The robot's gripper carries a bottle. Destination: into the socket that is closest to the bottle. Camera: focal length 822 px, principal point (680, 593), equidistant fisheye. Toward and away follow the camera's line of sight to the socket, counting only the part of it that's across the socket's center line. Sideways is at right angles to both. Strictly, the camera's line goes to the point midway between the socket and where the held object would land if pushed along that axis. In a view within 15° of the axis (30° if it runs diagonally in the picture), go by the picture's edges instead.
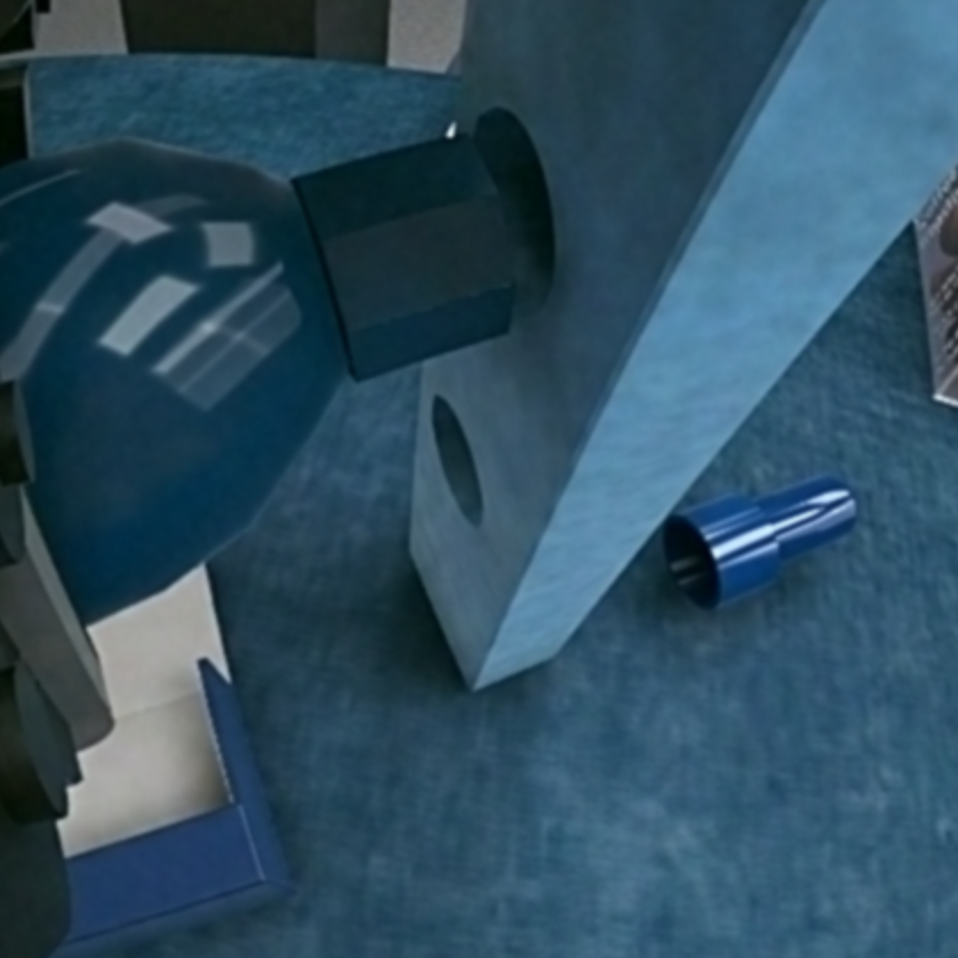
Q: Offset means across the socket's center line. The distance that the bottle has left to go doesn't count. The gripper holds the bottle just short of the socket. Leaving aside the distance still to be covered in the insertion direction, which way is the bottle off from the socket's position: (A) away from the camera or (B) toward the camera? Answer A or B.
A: B
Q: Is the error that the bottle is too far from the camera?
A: No
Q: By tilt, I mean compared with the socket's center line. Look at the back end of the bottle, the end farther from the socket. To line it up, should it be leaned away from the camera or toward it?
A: Toward it
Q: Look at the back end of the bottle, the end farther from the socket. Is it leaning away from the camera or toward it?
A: Away
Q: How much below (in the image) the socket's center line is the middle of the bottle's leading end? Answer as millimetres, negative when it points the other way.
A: 1.2
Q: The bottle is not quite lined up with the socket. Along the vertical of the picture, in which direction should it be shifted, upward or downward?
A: Upward
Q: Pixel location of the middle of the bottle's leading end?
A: (478, 231)
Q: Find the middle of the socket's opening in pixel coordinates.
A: (506, 214)
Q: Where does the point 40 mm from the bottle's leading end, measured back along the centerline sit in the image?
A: (87, 375)
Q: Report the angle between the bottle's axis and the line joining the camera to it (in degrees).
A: 75°
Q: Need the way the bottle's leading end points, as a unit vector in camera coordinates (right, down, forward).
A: [0.86, -0.38, 0.34]
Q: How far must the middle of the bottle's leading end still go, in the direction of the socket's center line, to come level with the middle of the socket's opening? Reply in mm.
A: 3.8 mm
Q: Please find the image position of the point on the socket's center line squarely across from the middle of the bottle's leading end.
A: (471, 221)
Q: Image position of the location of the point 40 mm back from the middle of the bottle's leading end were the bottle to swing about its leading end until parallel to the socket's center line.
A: (75, 354)
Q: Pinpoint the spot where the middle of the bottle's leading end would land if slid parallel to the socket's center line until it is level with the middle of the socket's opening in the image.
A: (514, 223)
